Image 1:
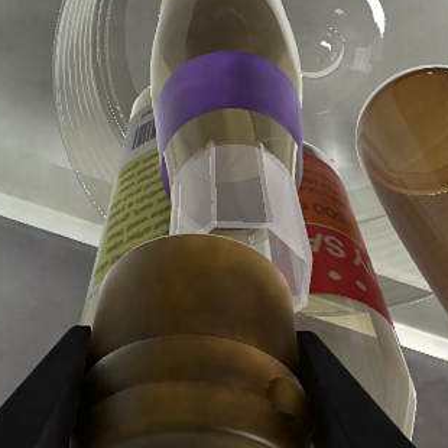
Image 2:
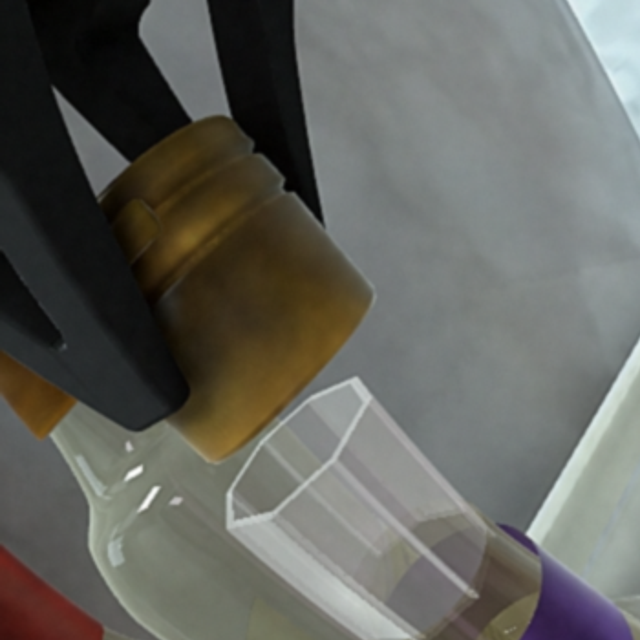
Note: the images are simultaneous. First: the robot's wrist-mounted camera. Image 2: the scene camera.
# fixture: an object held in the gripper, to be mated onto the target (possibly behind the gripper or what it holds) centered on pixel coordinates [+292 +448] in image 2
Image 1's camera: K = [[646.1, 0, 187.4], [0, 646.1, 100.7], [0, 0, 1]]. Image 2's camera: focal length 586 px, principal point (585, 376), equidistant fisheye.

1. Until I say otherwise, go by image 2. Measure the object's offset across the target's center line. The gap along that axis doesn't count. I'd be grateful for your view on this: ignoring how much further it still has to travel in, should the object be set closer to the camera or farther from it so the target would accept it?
closer
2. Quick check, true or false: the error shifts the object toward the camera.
False
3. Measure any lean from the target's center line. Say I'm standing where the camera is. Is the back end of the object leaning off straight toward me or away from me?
Away
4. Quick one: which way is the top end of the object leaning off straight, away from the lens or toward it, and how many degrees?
Away from the lens, 5°
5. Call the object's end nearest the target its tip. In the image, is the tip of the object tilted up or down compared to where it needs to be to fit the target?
up
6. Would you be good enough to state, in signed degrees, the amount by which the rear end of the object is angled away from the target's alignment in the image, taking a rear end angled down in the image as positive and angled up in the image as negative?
+4°
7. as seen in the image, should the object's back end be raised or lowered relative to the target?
it should be raised.
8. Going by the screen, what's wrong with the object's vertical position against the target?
It's high
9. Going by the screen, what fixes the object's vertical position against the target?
Bring it lower
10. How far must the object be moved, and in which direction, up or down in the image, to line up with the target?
6.7 mm down
